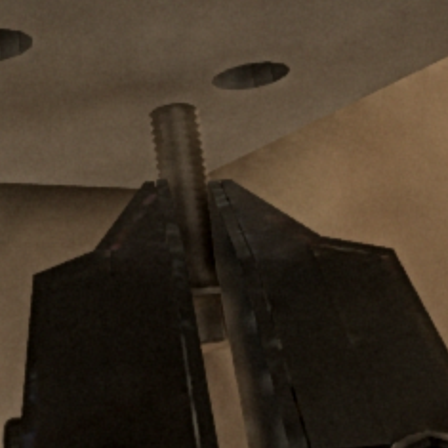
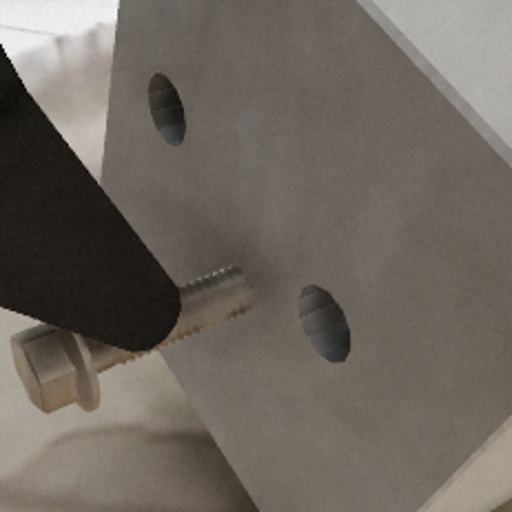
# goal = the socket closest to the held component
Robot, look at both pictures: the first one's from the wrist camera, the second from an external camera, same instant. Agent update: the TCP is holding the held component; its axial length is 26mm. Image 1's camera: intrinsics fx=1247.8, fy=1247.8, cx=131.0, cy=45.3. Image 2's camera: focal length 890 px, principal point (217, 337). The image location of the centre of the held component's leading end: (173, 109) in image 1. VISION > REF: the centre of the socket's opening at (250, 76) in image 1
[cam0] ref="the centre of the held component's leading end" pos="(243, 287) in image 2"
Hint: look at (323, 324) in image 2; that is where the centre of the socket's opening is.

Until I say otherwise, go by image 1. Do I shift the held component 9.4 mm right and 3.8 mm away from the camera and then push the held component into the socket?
Yes. It's already straight, so go ahead.
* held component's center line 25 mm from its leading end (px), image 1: (205, 334)
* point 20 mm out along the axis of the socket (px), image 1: (281, 245)
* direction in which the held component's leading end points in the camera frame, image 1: [-0.13, -0.93, 0.35]
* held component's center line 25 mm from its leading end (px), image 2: (39, 369)
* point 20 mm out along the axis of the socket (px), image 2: (162, 394)
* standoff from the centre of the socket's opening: 3.6 mm
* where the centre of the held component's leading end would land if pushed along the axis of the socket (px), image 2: (269, 277)
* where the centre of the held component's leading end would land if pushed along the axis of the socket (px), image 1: (168, 79)
